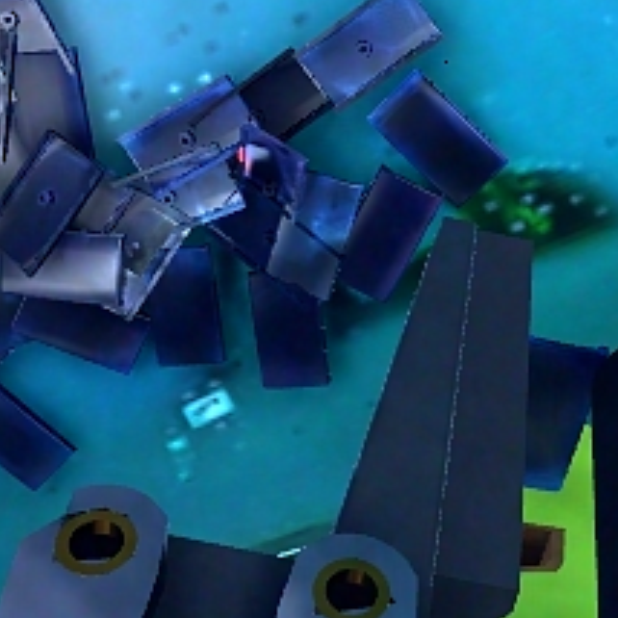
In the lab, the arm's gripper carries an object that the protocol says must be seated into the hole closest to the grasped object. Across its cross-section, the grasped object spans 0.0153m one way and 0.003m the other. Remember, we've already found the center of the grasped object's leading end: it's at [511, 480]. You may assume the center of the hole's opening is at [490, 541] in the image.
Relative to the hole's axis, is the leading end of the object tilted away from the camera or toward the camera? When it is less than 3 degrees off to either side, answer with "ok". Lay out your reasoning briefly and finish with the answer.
If it were straight, the object would be seen about 32° from end-on
It's seen about 45° from end-on
Its tail end leans 45 - 32 = 13° away from the camera, so its leading end points toward the camera
=> Toward

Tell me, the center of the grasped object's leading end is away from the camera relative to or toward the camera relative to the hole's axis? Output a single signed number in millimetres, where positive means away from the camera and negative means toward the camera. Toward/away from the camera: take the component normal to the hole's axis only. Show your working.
Leading end at [511, 480], hole at [490, 541]
Gap along the axis ≈ 11.9 mm
Pushed straight in, it lands at [499, 519]
Its miss has a component of 24.3 px away from the camera
Scale that way ≈ 5.8 px/mm
Offset = 24.3 / 5.8 = 4.2 mm
=> 4.2

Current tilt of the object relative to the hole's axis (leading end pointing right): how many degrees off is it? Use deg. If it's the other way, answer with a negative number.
-1

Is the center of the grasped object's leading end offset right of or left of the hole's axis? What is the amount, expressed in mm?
0.5 mm right
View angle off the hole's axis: 29 degrees
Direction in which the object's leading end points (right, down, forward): [-0.19, 0.84, 0.51]
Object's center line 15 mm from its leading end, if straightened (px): [526, 424]
